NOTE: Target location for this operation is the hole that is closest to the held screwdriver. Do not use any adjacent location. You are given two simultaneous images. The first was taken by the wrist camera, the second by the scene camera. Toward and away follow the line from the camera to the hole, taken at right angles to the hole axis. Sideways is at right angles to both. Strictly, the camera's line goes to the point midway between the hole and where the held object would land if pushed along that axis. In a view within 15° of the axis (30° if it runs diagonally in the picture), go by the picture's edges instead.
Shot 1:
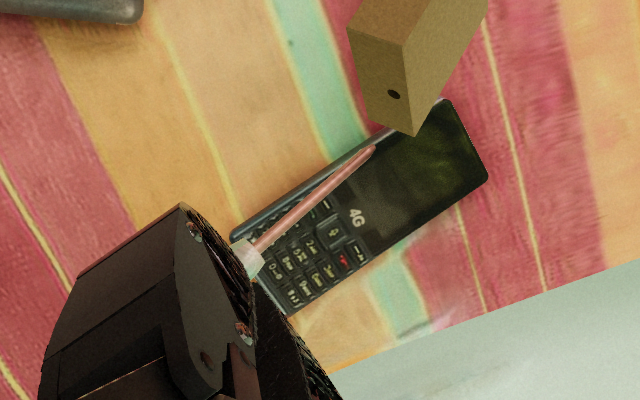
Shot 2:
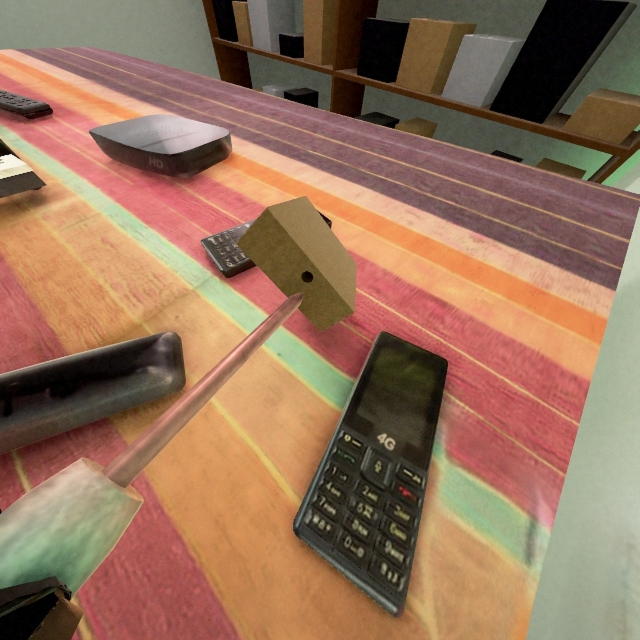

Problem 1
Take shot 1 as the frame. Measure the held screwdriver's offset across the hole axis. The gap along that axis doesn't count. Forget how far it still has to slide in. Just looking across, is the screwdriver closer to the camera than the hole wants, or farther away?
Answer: closer

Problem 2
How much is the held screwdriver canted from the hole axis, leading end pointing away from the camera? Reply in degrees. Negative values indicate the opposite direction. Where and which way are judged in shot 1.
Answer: +1

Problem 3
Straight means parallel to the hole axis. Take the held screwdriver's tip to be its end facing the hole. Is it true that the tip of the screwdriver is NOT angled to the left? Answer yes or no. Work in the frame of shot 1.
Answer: yes

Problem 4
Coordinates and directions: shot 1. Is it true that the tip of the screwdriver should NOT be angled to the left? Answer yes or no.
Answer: no

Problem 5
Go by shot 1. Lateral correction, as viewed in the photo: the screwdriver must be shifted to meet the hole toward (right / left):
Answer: Left

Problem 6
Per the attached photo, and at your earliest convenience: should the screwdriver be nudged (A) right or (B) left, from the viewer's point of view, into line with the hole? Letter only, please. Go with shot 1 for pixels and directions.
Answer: B
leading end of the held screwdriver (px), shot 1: [373, 146]
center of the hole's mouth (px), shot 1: [393, 94]
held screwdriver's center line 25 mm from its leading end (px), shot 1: [317, 194]
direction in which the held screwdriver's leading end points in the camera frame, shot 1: [0.72, -0.63, 0.28]
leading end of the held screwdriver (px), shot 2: [300, 295]
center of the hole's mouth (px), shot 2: [307, 277]
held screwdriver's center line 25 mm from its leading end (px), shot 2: [246, 348]
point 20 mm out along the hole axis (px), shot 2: [294, 301]
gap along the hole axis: 20.5 mm
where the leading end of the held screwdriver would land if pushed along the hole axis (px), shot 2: [313, 271]
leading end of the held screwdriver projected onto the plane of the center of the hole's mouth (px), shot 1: [403, 97]

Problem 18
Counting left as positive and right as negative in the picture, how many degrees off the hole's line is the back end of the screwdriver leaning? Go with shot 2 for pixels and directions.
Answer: 12°

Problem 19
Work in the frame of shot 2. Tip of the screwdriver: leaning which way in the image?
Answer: Right
